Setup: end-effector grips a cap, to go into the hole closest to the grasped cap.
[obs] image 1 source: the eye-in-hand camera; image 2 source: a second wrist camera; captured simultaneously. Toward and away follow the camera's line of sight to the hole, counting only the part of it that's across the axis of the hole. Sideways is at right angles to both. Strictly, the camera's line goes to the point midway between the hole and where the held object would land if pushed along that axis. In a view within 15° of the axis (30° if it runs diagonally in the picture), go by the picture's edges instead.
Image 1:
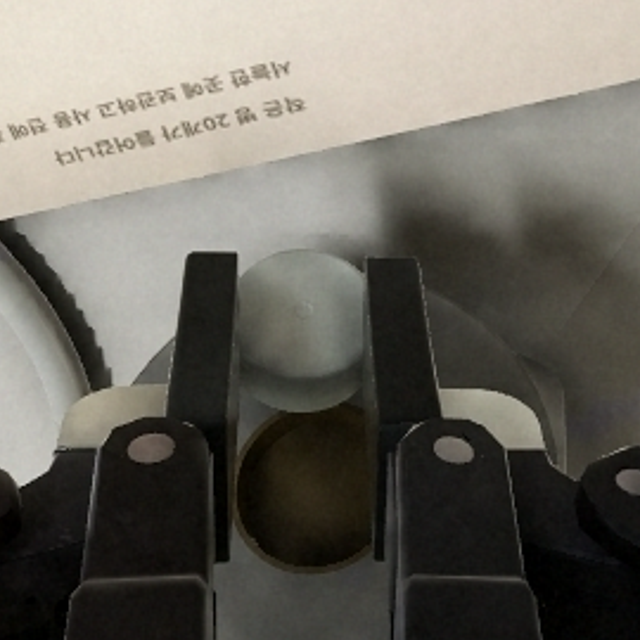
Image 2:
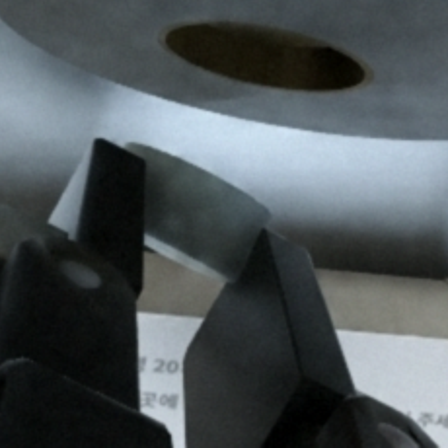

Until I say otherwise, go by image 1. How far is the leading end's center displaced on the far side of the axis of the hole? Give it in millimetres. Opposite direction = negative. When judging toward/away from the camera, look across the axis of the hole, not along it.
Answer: 14
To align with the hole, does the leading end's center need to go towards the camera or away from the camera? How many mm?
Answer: towards, 14 mm
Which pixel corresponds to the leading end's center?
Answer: (302, 344)
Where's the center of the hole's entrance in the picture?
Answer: (316, 484)
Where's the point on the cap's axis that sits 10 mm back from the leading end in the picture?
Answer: (303, 310)
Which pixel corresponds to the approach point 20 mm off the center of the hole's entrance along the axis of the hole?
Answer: (285, 437)
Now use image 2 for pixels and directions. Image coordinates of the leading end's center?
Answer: (197, 180)
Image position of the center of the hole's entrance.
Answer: (263, 59)
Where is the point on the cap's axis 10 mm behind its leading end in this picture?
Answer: (165, 249)
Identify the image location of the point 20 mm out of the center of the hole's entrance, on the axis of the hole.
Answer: (233, 221)
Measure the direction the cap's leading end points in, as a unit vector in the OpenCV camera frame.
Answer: [0.45, -0.85, 0.28]
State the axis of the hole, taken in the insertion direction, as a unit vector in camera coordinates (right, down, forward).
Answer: [0.22, -0.92, 0.32]
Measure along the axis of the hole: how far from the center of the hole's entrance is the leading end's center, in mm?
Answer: 14 mm
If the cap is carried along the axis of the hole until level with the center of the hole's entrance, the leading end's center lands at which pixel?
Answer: (217, 82)
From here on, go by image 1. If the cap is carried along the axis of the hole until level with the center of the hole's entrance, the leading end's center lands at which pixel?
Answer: (321, 381)
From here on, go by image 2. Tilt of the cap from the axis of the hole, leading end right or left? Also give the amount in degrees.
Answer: right, 14°
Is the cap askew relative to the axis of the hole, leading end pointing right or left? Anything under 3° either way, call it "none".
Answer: right
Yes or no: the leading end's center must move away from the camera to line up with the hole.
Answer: no
